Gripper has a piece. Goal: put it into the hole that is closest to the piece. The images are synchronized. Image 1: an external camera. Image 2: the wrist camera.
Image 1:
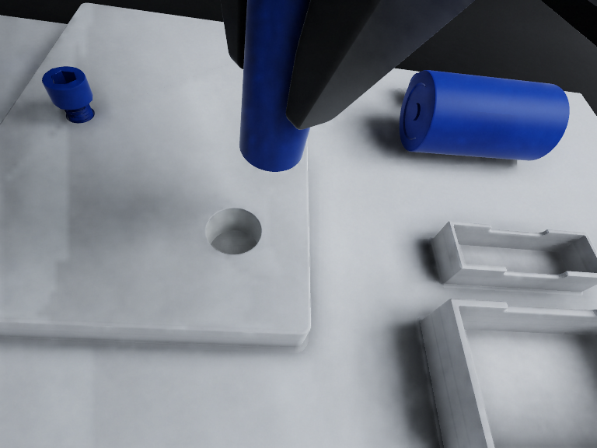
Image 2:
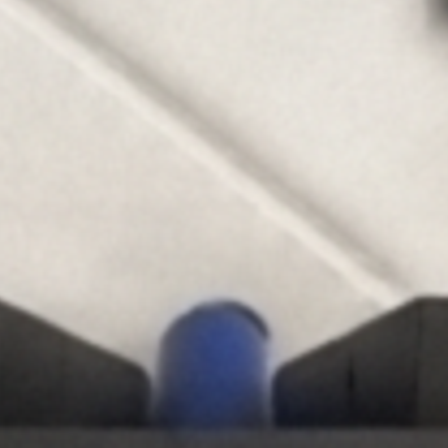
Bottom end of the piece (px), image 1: (271, 147)
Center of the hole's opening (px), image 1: (234, 230)
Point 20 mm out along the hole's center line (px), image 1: (233, 189)
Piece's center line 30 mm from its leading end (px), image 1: (290, 34)
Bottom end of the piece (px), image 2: (212, 358)
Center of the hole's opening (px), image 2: (221, 347)
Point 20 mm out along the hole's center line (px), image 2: (213, 397)
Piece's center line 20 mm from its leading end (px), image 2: (211, 420)
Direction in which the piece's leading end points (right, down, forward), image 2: [-0.04, -0.43, 0.90]
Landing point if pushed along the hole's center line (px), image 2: (224, 285)
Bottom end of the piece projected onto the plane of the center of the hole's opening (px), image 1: (264, 215)
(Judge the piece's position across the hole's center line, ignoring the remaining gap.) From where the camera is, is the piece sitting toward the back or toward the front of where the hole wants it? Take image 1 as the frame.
back
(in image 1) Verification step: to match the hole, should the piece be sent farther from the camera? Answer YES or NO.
NO
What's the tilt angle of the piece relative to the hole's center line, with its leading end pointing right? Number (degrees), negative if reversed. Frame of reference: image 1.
-2.1
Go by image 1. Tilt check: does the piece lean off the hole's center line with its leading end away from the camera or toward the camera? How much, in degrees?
Away, 2.8 degrees
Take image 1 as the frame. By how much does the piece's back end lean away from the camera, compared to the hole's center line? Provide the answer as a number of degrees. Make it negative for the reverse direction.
-2.8
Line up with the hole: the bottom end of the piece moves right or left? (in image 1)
Left
